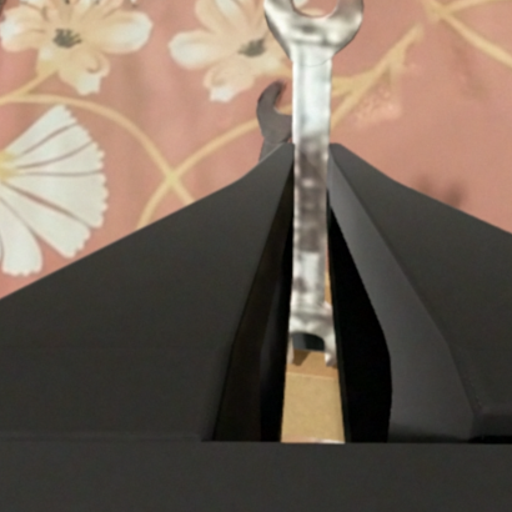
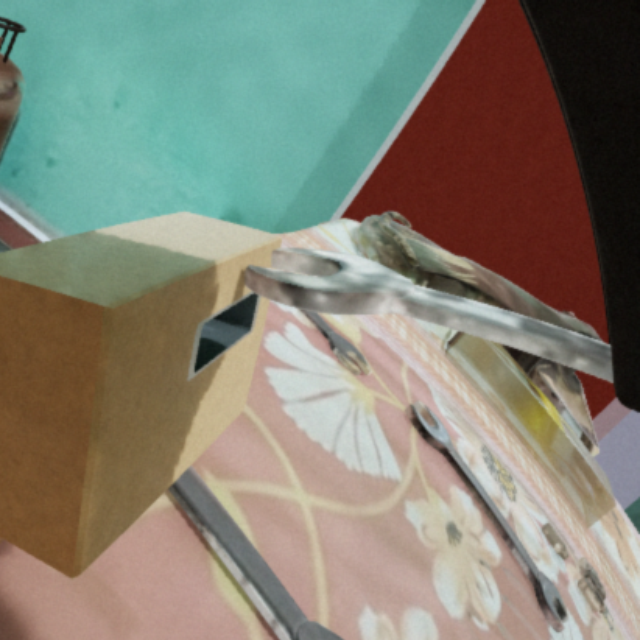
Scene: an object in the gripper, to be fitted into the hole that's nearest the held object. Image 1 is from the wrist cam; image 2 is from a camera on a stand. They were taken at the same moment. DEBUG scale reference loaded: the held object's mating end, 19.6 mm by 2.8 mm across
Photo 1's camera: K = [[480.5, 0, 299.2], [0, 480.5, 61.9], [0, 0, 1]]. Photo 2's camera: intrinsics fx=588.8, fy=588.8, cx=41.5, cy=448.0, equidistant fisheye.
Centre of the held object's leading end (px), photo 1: [307, 361]
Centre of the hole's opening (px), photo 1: [306, 339]
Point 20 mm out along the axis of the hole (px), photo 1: [300, 275]
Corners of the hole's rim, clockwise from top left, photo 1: [268, 325], [350, 333], [347, 354], [261, 344]
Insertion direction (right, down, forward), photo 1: [0.08, 0.98, 0.20]
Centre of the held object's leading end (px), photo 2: [260, 265]
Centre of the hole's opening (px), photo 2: [230, 327]
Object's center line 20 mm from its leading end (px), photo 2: [401, 296]
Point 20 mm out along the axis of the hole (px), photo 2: [355, 373]
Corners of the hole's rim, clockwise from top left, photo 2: [202, 324], [259, 289], [250, 330], [193, 374]
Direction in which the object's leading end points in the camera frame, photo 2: [-0.71, -0.32, 0.63]
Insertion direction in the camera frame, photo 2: [-0.79, -0.38, 0.49]
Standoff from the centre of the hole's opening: 3.5 mm
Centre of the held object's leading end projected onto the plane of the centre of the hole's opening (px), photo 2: [236, 258]
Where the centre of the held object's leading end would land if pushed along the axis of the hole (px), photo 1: [308, 373]
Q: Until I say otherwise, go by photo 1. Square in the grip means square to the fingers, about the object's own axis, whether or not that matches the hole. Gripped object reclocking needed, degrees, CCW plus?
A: +6°
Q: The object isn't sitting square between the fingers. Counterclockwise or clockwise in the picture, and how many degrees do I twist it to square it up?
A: Counterclockwise, 6°
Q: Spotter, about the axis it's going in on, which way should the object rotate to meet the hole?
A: Clockwise
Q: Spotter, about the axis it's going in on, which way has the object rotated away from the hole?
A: Counterclockwise
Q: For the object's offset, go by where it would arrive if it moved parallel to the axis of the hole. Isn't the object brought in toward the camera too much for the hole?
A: Yes
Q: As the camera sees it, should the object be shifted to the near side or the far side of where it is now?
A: the far side
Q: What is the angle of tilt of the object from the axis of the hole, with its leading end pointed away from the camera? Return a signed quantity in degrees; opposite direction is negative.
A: 9
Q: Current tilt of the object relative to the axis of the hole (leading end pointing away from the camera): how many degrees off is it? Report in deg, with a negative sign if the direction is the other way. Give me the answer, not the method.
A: 9
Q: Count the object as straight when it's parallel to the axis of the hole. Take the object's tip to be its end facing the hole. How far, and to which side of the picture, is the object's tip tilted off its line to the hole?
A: 5° to the left
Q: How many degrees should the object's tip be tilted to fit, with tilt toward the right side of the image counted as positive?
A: 5°
